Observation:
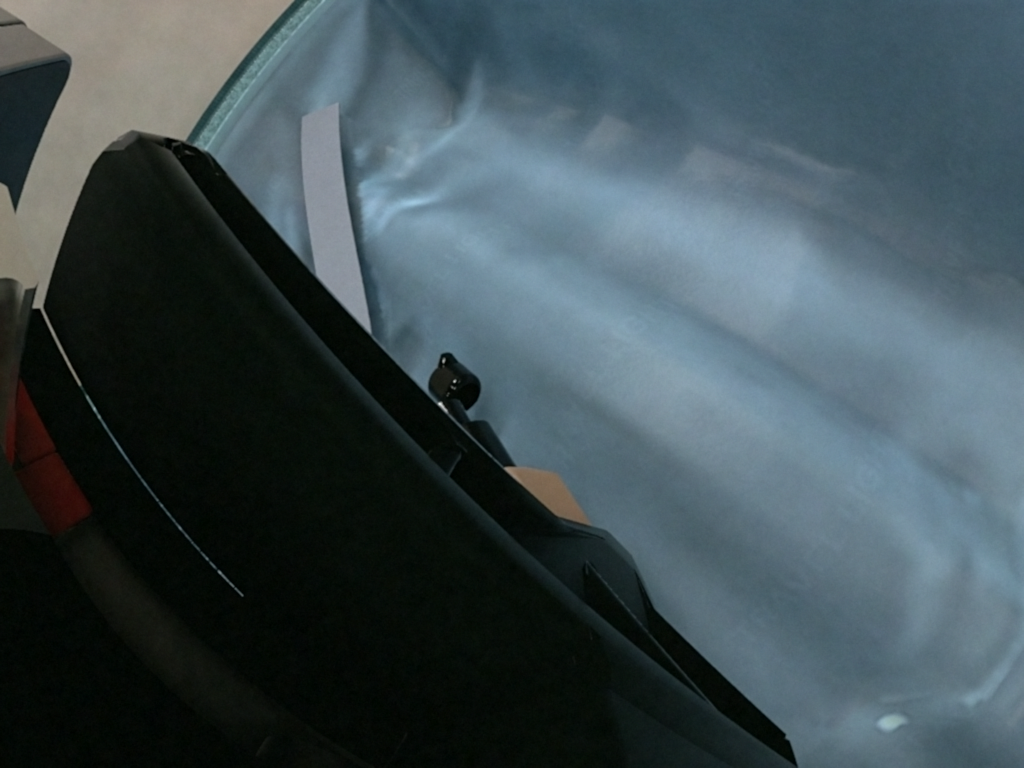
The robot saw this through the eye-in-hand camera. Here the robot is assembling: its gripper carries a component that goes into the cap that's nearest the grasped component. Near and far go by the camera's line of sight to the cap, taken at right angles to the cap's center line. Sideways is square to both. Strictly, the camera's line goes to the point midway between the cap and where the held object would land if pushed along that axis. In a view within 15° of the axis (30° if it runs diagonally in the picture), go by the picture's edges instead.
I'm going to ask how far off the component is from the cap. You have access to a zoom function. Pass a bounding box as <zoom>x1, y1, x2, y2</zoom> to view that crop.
<zoom>330, 340, 500, 510</zoom>
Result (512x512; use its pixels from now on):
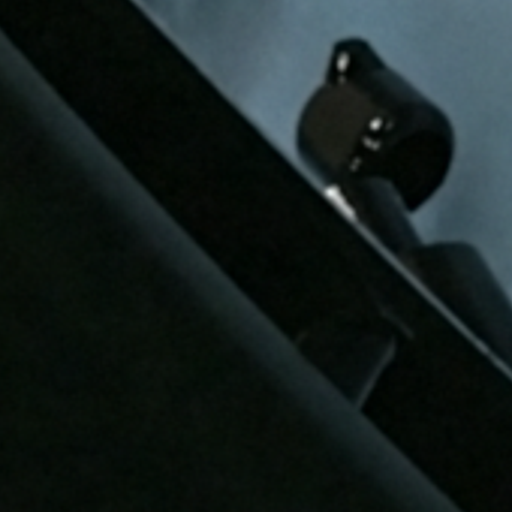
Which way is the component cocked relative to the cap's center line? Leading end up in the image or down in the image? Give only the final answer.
up
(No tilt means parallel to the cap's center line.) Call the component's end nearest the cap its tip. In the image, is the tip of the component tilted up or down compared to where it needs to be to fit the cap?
up
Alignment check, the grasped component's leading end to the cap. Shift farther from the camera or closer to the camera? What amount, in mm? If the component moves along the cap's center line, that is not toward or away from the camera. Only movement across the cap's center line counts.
9.3 mm farther
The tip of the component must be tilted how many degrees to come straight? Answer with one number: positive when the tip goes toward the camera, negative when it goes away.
-11°
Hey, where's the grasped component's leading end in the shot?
(340, 214)
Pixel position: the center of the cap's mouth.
(408, 175)
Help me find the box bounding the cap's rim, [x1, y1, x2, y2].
[365, 130, 450, 218]
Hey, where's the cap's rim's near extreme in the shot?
(385, 150)
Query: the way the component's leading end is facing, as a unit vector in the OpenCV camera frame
[-0.51, -0.75, 0.42]
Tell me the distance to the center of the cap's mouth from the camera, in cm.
14.1 cm
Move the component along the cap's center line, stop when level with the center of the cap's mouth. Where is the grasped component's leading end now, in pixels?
(315, 188)
